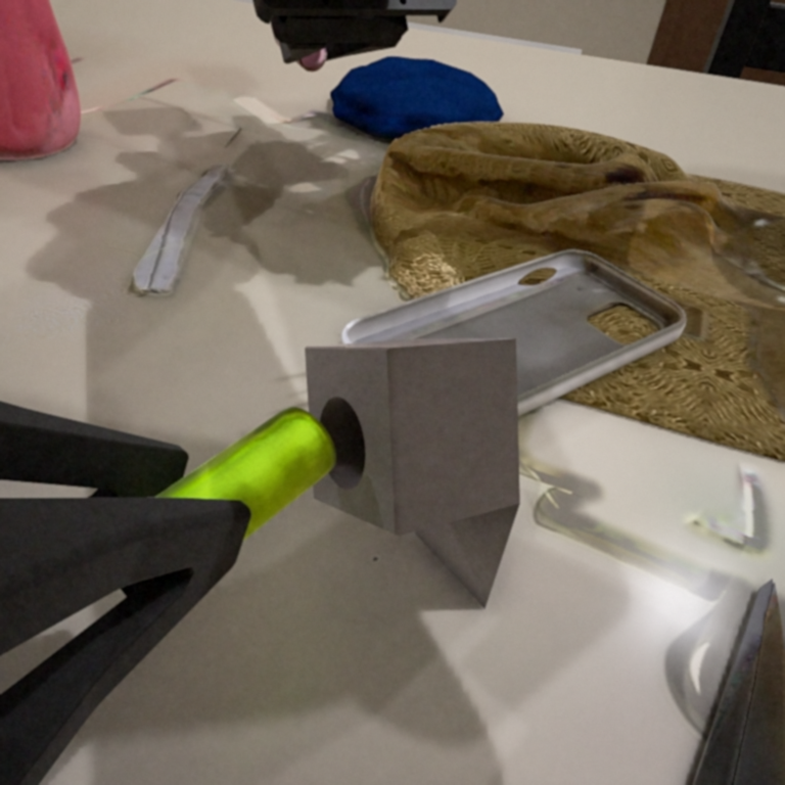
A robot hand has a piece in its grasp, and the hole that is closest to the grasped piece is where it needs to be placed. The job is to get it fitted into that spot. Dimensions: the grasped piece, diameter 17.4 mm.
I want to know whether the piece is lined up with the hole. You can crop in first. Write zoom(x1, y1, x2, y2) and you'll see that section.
zoom(190, 320, 420, 550)
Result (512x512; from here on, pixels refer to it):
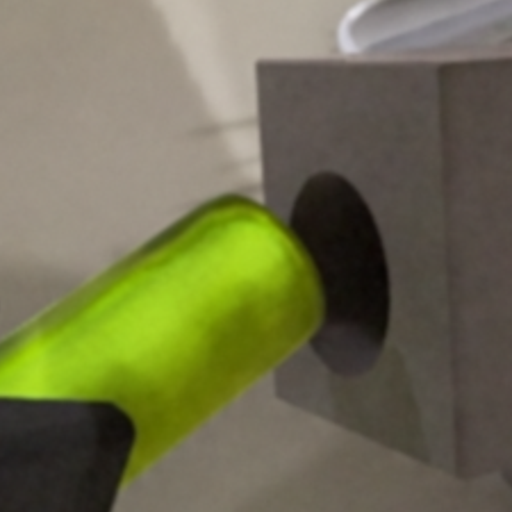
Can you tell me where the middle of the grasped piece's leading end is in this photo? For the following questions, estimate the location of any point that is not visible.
(271, 260)
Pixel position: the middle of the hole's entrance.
(335, 274)
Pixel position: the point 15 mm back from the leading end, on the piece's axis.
(156, 345)
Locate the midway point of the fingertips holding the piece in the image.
(42, 408)
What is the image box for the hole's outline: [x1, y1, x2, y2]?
[287, 170, 390, 377]
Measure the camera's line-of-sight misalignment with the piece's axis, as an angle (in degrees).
64
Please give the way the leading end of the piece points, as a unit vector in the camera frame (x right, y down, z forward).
[0.66, -0.50, 0.56]
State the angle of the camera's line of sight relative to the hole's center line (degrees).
62
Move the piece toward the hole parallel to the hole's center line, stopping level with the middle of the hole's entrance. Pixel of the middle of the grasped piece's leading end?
(335, 250)
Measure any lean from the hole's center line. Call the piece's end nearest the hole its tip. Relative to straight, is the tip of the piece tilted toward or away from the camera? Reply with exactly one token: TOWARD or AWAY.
AWAY
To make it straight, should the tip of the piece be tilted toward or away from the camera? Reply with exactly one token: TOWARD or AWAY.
TOWARD
